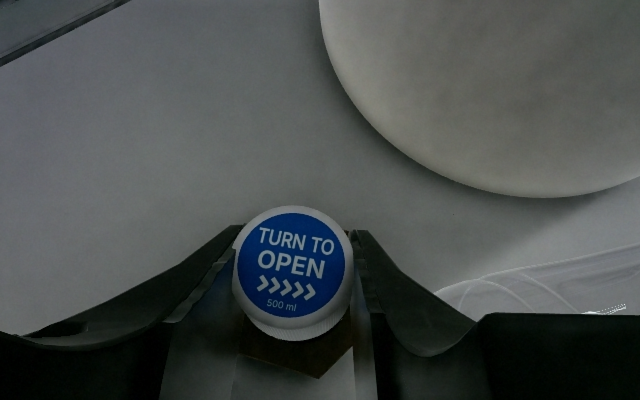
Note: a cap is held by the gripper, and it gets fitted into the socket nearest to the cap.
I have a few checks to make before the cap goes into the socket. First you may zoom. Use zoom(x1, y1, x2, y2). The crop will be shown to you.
zoom(200, 160, 440, 400)
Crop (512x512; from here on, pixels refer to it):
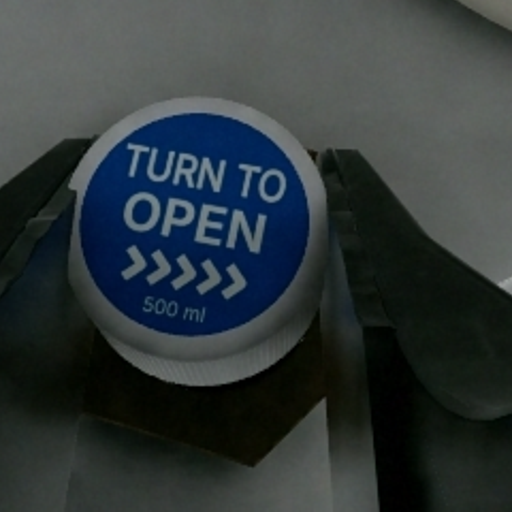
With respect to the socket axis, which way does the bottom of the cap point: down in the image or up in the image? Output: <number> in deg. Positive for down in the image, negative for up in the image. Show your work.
Bottom at (204, 260)
10 mm back along its center line: (199, 239)
If it were straight, that would be at (201, 250)
The difference has a component of 10.7 px up in the image
At about 8.8 px/mm, that's 10.7 / 8.8 = 1.2 mm
Its upper end leans asin(1.2 / 10) = 7° that way, so its bottom points down in the image
Answer: 7
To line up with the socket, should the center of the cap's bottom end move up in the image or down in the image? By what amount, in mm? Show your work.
Bottom at (204, 260), socket at (211, 281)
Gap along the axis ≈ 29.4 mm
Pushed straight in, it lands at (212, 283)
Its miss has a component of 2.9 px down in the image
Scale that way ≈ 6.89 px/mm
Offset = 2.9 / 6.89 = 0.4 mm
Answer: 0.4 mm up
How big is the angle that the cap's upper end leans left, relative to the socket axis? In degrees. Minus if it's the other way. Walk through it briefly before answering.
Bottom at (204, 260)
10 mm back along its center line: (199, 239)
If it were straight, that would be at (201, 250)
The difference has a component of 2.5 px left
At about 8.79 px/mm, that's 2.5 / 8.79 = 0.3 mm
Its upper end leans asin(0.3 / 10) = 2° that way, so its bottom points right
Answer: 2
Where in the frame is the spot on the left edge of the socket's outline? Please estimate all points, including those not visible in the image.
(103, 280)
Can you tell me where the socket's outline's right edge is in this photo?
(319, 281)
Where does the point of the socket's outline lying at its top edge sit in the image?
(212, 174)
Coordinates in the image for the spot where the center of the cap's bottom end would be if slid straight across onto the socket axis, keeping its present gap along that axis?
(204, 257)
